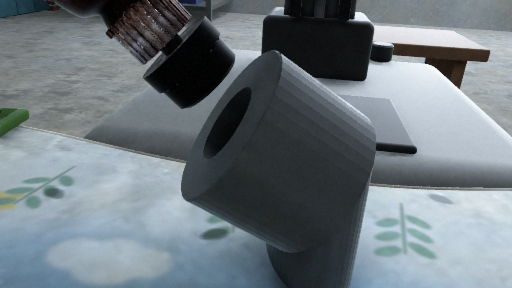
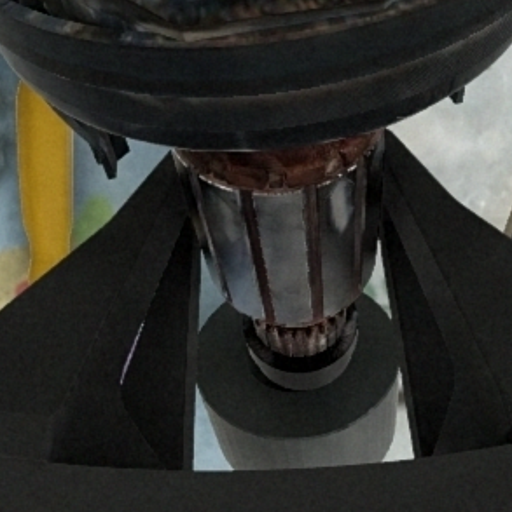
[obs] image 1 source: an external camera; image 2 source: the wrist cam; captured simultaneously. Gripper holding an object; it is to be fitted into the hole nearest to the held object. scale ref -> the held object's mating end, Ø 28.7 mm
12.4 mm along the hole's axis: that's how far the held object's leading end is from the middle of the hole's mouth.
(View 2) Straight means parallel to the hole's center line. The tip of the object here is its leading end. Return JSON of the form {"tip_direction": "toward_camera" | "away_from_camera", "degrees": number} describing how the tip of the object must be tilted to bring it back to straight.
{"tip_direction": "toward_camera", "degrees": 12}

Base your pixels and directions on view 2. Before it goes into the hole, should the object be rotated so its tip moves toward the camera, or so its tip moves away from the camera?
It should be rotated so its tip moves toward the camera.

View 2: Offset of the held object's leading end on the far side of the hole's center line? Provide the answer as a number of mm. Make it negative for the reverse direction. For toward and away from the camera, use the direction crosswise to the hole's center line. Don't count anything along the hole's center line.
-8.2

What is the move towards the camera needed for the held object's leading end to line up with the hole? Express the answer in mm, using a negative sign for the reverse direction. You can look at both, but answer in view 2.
-8.2
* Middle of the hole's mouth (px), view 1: [226, 122]
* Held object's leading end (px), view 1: [209, 83]
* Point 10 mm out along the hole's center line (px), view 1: [202, 107]
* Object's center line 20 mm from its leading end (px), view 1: [166, 39]
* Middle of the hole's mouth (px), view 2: [295, 350]
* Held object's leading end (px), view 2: [303, 347]
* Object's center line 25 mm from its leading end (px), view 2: [298, 306]
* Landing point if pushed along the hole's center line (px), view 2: [306, 371]
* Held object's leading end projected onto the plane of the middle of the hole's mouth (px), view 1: [238, 102]

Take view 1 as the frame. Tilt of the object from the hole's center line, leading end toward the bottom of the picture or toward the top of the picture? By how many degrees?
12 deg down

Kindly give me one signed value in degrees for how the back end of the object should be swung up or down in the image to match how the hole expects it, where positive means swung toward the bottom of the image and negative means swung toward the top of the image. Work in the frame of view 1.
+12°
